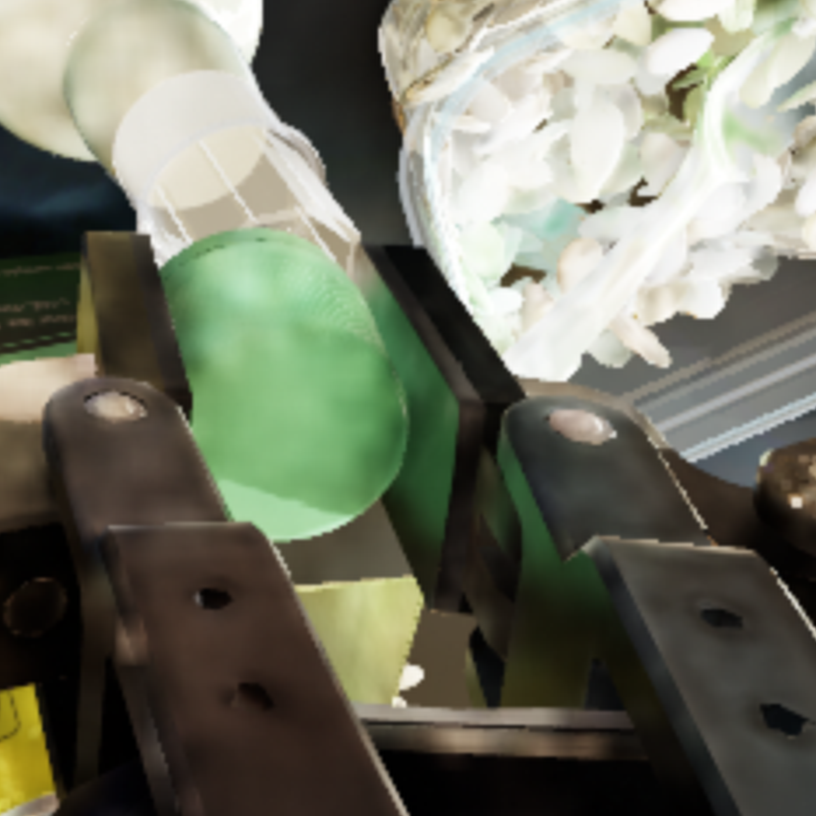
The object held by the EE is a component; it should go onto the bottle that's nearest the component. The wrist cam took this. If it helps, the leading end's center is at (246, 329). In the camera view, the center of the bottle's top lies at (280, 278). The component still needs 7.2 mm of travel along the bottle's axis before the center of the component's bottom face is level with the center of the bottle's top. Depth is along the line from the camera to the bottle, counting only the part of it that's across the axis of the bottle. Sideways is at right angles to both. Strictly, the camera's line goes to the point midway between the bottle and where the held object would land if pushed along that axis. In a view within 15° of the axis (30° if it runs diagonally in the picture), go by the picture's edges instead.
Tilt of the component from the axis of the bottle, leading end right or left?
Right
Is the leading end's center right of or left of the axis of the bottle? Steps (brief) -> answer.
Leading end at (246, 329), bottle at (280, 278)
Gap along the axis ≈ 7.2 mm
Pushed straight on, it lands at (223, 289)
Its miss has a component of 54.6 px left
Scale that way ≈ 8.7 px/mm
Offset = 54.6 / 8.7 = 6.3 mm
Answer: Left
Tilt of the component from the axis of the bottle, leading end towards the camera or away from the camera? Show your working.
If it were straight, the component would be seen about 45° from end-on
It's seen about 31° from end-on
Its rear end leans 45 - 31 = 14° towards the camera, so its leading end points away from the camera
Answer: Away
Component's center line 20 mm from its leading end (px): (281, 432)
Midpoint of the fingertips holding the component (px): (240, 317)
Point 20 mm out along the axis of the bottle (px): (357, 395)
